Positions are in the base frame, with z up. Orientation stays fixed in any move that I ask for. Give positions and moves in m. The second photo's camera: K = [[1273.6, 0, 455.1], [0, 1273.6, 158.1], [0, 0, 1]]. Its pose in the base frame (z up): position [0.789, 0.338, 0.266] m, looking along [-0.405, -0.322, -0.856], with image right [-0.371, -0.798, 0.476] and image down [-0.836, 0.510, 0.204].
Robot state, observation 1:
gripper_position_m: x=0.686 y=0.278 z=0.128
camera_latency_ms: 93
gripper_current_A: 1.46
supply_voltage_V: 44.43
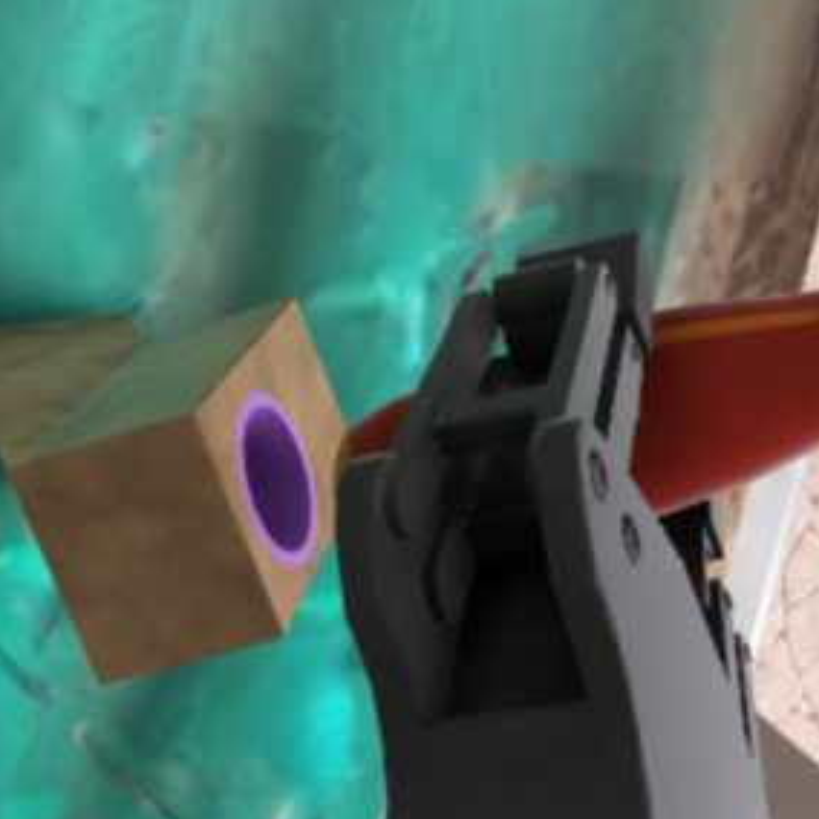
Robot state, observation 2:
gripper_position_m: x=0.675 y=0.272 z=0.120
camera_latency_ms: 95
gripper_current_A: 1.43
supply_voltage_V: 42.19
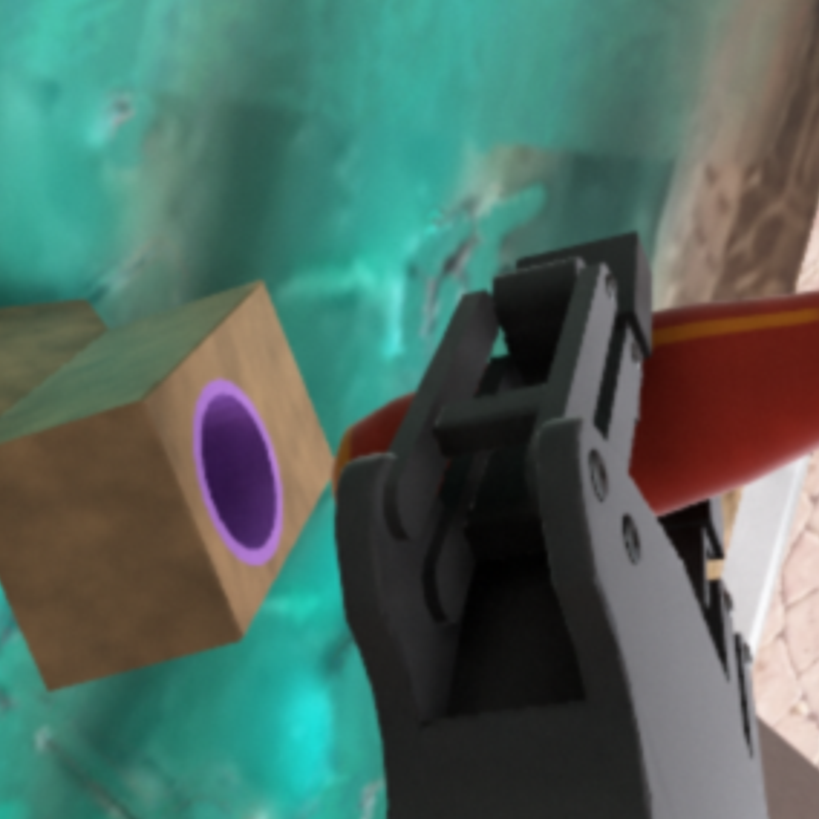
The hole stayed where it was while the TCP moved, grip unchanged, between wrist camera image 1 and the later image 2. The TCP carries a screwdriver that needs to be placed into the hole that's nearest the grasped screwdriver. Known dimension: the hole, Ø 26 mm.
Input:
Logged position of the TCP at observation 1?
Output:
x=0.686 y=0.278 z=0.128

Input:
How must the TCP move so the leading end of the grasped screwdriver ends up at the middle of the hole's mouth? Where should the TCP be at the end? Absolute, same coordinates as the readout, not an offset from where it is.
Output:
x=0.672 y=0.281 z=0.092
